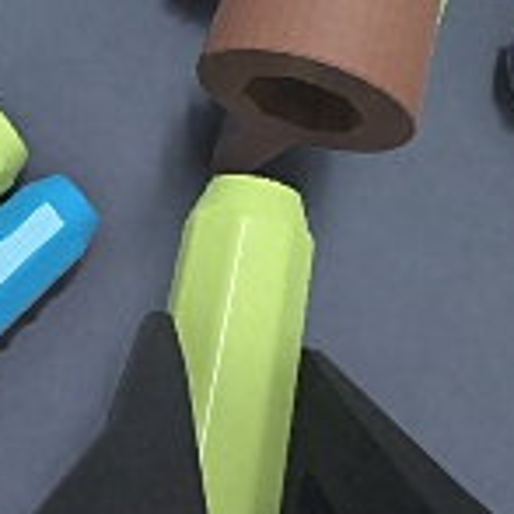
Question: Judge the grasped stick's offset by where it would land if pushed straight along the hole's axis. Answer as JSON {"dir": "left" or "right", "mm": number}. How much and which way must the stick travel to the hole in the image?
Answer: {"dir": "right", "mm": 3.3}
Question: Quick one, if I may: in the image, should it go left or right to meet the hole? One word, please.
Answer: right
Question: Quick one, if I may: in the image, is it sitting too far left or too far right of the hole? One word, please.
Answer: left
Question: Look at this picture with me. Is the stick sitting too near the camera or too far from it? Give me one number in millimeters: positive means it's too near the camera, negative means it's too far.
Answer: +2.6 mm
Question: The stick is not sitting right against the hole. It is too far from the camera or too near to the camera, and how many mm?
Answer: Too near to the camera, by 2.6 mm.
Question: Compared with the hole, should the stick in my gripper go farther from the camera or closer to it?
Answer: It should go farther from the camera.
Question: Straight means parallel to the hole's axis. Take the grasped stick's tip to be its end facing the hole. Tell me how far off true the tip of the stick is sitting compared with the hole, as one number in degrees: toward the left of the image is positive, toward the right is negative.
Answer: 7°
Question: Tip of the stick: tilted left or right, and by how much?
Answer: Left by 7°
